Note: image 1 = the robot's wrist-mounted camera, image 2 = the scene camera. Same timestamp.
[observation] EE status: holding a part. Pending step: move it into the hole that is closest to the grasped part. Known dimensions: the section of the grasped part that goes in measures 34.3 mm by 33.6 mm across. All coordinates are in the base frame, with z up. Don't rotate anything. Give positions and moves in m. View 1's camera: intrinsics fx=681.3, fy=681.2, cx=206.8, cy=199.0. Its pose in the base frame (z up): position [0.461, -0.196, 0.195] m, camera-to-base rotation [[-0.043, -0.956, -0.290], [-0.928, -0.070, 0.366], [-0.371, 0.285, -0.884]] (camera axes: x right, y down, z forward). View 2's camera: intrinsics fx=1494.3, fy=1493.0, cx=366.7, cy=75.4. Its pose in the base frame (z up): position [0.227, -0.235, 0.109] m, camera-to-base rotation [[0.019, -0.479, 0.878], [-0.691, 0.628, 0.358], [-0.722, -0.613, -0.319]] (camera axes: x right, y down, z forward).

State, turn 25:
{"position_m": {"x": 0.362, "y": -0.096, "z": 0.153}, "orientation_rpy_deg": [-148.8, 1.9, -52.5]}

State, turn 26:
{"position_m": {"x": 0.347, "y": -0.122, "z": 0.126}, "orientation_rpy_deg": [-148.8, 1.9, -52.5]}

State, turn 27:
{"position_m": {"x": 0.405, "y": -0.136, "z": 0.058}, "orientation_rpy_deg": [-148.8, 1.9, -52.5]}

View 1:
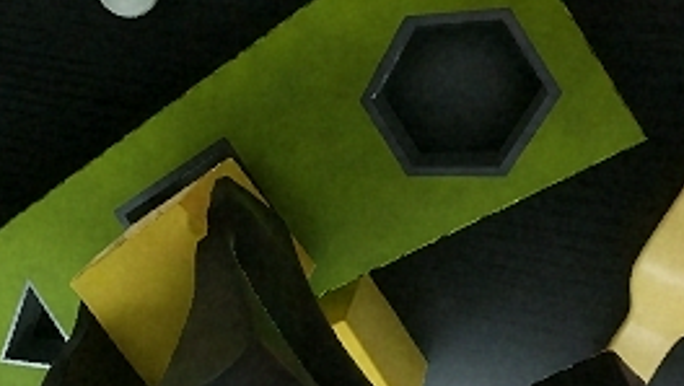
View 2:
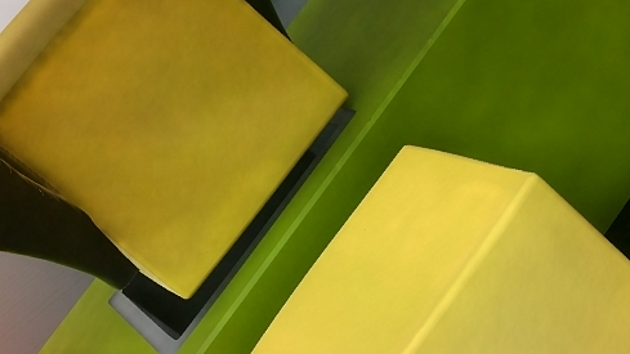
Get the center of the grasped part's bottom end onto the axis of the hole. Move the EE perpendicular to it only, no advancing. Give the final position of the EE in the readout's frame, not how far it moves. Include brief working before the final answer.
Now at {"x": 0.405, "y": -0.136, "z": 0.058}
Move by {"x": 0.000, "y": 0.004, "z": 0.000}
x: 0.405 + 0.000 = 0.405
y: -0.136 + 0.004 = -0.132
z: 0.058 + 0.000 = 0.058
Answer: {"x": 0.405, "y": -0.132, "z": 0.058}

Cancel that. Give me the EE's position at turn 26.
{"x": 0.347, "y": -0.122, "z": 0.126}

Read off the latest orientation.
[-148.8, 1.9, -52.5]
